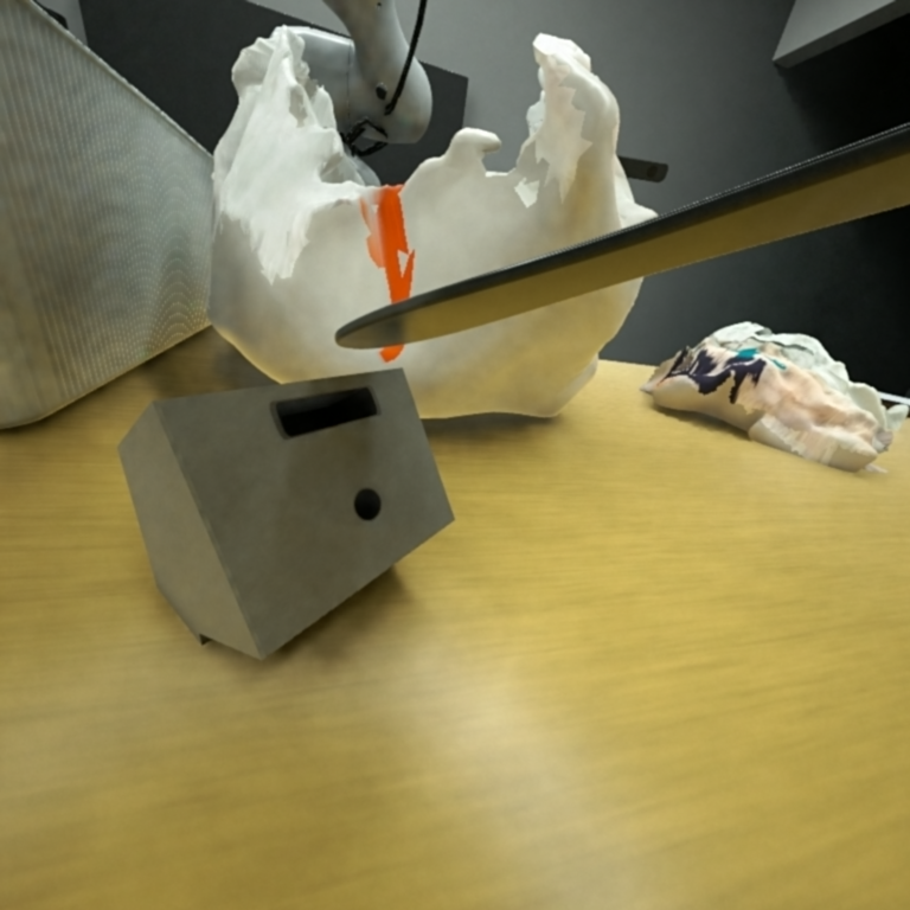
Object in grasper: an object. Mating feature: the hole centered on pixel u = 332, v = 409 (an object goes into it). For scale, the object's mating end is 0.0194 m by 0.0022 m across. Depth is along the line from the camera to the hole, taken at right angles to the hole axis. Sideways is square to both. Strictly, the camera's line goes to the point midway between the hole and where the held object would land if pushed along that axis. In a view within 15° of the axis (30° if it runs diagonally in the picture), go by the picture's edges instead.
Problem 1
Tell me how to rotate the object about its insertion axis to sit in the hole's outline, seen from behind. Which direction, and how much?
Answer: Counterclockwise, 9 degrees
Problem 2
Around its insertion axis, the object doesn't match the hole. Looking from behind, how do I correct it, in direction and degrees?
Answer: Counter-clockwise by 9°
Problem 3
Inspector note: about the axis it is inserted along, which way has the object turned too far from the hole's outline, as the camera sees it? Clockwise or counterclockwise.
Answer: clockwise
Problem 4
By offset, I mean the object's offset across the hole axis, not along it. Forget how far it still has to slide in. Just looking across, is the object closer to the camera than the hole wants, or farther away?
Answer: farther away
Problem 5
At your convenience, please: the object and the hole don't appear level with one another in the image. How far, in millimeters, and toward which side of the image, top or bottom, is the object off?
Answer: Toward the top, 10 mm
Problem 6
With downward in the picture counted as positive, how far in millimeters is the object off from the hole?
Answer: -10 mm
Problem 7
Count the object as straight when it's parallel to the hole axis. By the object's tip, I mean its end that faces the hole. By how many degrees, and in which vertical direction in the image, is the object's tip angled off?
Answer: 10° up
